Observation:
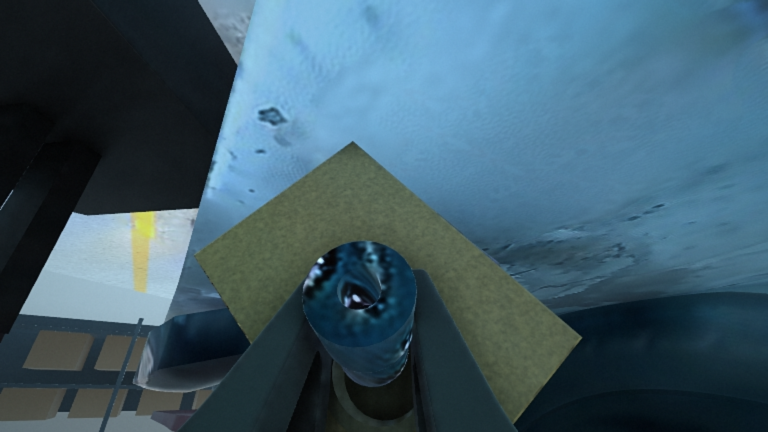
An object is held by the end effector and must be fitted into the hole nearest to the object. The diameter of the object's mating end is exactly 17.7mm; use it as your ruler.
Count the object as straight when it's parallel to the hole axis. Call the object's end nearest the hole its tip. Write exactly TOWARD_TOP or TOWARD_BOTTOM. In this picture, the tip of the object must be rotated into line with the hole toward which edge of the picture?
TOWARD_TOP
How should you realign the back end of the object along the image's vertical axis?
Tilt it down
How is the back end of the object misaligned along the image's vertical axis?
Tilted up
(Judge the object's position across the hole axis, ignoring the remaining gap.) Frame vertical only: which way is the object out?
Toward the top
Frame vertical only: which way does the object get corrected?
Toward the bottom
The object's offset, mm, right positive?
-1 mm
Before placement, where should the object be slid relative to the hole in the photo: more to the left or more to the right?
It should be slid more to the right.
